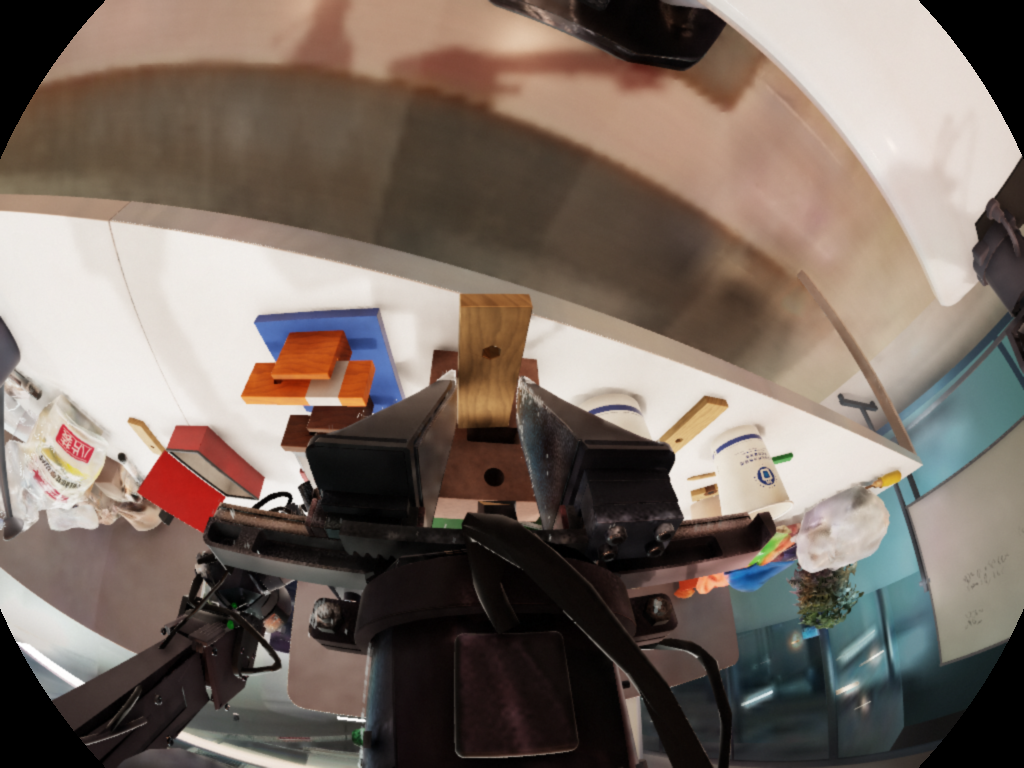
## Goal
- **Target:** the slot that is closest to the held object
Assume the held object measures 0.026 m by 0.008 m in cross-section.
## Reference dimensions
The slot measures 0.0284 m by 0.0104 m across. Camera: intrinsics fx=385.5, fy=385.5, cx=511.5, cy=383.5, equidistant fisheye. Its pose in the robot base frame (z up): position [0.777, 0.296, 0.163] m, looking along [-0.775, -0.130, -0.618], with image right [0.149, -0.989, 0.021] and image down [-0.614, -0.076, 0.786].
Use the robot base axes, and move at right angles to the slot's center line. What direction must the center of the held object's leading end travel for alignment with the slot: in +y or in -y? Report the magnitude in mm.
-y, 7.0 mm
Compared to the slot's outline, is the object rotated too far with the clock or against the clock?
against
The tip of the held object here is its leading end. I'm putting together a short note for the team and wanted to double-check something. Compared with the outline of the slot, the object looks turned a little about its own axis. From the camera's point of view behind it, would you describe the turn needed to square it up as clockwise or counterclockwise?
Clockwise
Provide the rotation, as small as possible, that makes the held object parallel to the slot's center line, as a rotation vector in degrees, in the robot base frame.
[0, 0, -4]
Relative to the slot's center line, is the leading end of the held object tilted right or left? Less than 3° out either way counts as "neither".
right
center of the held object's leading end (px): (482,421)
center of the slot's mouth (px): (493,434)
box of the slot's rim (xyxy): [466, 424, 520, 444]
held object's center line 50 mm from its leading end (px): (489,355)
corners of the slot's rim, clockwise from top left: (467,424), (519,428), (520,444), (466,441)
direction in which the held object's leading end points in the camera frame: [-0.12, 0.62, 0.78]
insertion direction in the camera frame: [-0.18, 0.61, 0.77]
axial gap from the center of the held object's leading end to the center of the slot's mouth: 8.3 mm
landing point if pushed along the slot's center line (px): (480,429)
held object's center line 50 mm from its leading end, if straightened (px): (497,357)
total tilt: 4°
